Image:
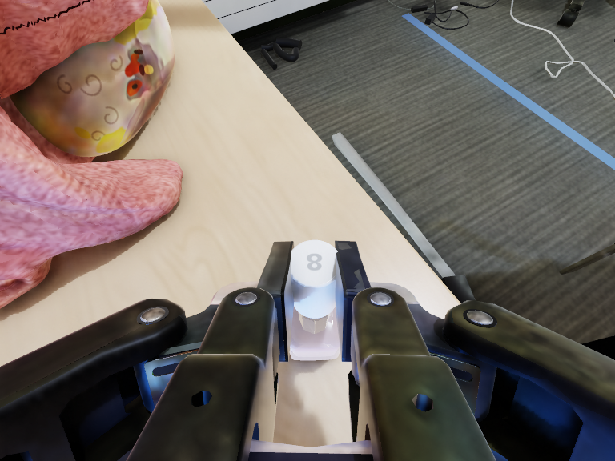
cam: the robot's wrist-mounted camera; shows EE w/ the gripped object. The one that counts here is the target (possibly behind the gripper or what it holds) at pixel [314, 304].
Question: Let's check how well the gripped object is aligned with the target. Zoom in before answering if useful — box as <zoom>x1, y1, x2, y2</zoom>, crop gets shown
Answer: <zoom>260, 240, 360, 340</zoom>
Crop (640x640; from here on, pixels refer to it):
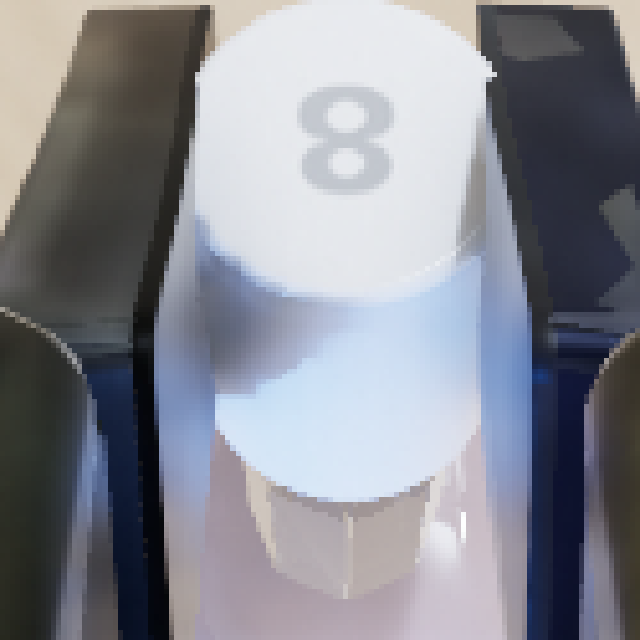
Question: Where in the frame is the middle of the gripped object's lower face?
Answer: (347, 356)
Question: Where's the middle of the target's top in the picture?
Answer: (347, 411)
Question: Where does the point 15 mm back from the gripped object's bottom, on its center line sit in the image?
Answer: (346, 249)
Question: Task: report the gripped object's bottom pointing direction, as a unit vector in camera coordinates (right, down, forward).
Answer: [0.02, 0.56, 0.83]
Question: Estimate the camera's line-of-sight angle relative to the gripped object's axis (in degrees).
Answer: 22
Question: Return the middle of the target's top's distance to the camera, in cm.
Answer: 12.6 cm
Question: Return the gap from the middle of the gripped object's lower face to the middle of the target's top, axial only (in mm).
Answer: 4
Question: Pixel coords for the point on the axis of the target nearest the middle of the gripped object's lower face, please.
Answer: (347, 392)
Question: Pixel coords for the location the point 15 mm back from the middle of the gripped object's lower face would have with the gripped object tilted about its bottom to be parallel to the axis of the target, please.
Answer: (348, 274)
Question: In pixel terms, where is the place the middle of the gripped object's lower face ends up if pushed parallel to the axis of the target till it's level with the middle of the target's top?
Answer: (347, 376)
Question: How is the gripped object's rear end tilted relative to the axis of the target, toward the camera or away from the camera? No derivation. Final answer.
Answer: Away
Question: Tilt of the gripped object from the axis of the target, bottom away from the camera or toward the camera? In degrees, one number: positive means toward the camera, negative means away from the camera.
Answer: 5
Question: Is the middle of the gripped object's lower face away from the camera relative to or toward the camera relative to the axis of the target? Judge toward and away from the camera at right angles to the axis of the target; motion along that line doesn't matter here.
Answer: Away
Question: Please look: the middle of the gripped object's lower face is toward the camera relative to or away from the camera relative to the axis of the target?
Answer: Away
